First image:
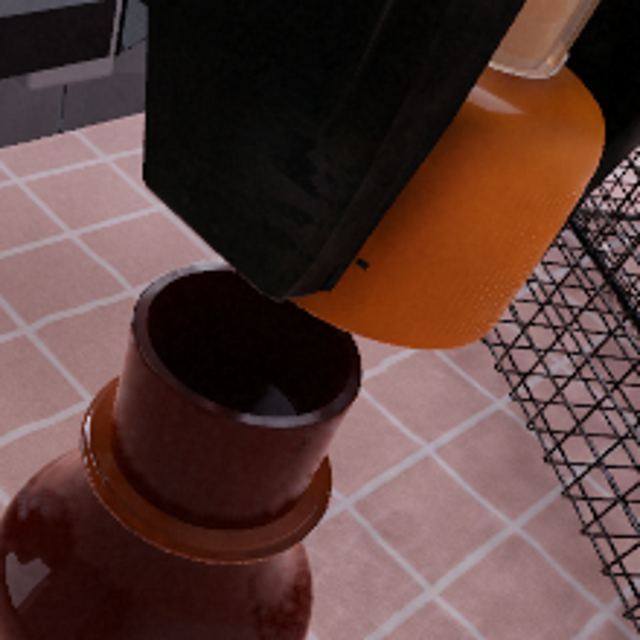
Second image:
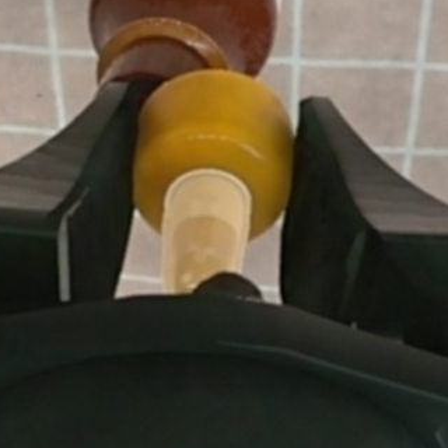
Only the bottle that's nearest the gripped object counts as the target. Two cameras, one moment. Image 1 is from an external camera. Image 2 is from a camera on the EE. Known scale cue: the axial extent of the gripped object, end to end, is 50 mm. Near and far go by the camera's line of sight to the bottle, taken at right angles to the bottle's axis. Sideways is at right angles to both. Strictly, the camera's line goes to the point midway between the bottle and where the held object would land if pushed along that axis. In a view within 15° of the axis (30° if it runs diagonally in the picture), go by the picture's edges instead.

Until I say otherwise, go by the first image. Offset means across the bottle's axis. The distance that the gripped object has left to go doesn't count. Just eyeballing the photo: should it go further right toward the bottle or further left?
It should go further left.

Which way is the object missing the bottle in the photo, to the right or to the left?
It's missing it to the right.

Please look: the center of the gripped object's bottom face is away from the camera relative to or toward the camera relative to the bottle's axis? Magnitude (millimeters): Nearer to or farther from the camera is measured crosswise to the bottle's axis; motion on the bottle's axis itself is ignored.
away, 13.7 mm

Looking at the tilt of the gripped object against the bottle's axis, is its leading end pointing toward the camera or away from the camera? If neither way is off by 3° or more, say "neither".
toward

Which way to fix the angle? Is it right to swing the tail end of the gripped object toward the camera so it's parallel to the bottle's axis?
yes

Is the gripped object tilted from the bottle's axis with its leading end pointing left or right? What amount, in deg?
left, 3.1°

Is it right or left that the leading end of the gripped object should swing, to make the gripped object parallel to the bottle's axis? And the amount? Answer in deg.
right, 3.1°
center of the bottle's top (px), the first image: [250, 338]
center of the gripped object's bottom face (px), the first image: [359, 251]
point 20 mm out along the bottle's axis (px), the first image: [323, 154]
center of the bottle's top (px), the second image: [146, 122]
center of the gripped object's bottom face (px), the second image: [214, 137]
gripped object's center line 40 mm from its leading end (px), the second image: [205, 271]
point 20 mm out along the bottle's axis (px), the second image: [126, 177]
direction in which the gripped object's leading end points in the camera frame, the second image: [0.11, -0.44, 0.89]
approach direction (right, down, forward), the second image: [0.19, -0.42, 0.88]
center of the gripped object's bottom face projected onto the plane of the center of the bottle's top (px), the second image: [217, 123]
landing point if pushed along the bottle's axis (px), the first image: [340, 292]

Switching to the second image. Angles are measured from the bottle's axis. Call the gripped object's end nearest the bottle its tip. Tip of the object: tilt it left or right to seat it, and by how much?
Right by 5.1°

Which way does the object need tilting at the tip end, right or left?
Right

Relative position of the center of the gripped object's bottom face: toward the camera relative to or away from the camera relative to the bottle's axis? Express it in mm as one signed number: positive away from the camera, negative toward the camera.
-4.8

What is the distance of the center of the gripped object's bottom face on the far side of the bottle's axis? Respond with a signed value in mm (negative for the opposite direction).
-4.8
